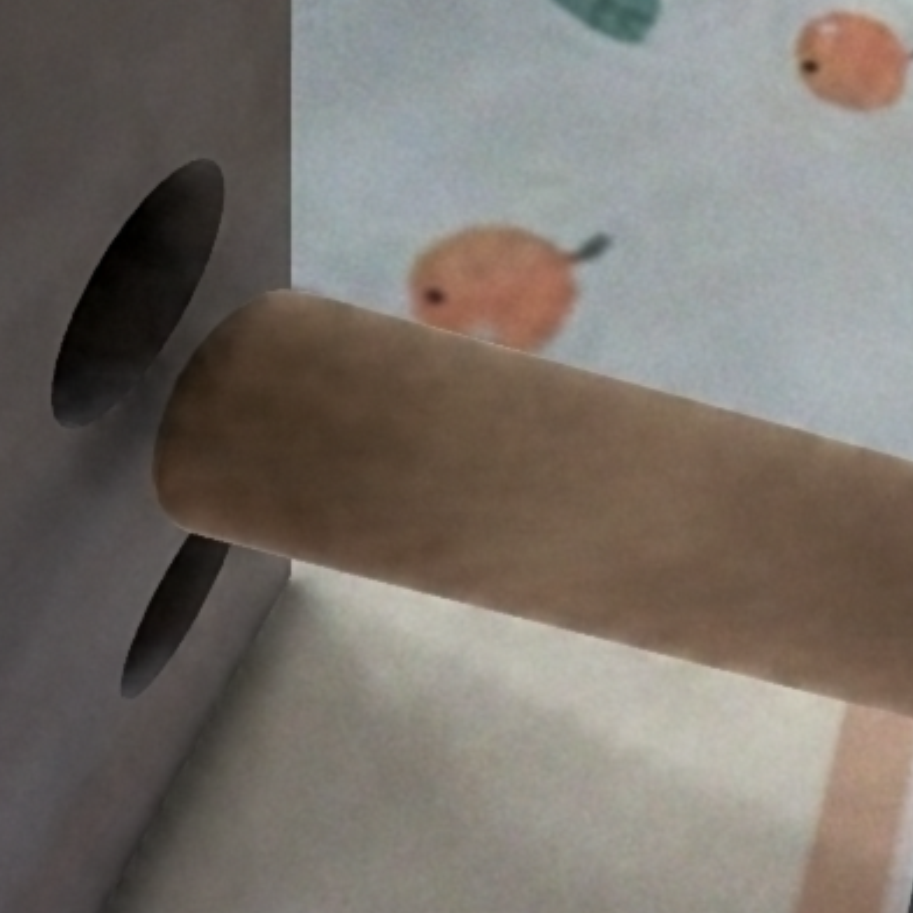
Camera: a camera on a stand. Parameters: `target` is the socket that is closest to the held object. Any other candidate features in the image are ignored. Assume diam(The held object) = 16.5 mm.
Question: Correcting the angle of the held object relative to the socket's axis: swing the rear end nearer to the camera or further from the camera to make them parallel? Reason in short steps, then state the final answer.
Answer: If it were straight, the held object would be seen about 74° from end-on
It's seen about 70° from end-on
Its rear end leans 74 - 70 = 4° nearer to the camera, so its leading end points further from the camera
Answer: Further
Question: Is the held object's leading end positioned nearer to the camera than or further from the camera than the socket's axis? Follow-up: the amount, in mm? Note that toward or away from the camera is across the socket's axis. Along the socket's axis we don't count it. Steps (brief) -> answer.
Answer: Leading end at (188, 391), socket at (144, 290)
Gap along the axis ≈ 2.6 mm
Pushed straight in, it lands at (149, 379)
Its miss has a component of 46.8 px further from the camera
Scale that way ≈ 5.23 px/mm
Offset = 46.8 / 5.23 = 8.9 mm
Answer: 8.9 mm further
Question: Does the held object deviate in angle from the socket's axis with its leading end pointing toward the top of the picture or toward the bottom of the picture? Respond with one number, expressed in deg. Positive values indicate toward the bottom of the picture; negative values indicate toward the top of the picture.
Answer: +2
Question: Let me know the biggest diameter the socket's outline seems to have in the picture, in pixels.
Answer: 303
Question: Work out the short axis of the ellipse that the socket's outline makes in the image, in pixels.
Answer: 98
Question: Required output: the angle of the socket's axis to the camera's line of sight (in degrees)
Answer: 72
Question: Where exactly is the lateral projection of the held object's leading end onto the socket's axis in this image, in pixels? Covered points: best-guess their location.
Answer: (186, 303)
